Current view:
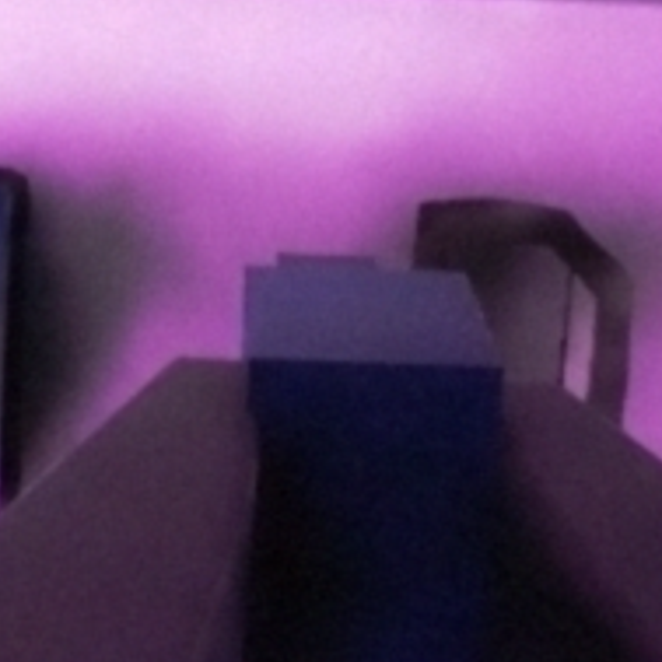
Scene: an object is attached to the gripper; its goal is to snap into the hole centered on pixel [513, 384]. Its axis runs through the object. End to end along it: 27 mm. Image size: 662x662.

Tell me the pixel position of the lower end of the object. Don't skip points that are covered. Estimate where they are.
[335, 391]
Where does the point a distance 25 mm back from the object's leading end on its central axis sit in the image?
[362, 562]
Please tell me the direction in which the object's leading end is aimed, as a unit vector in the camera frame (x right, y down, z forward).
[0.04, -0.20, 0.98]
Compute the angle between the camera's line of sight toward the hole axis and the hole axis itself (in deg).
21 degrees
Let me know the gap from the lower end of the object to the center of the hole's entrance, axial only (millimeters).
8 mm
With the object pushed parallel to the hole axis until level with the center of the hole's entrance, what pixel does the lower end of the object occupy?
[328, 348]
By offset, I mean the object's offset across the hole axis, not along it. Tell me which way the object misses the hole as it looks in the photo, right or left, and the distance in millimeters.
Left, 10 millimeters
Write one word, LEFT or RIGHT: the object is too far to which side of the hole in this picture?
LEFT
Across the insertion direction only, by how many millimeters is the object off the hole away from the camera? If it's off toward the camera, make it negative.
-6 mm
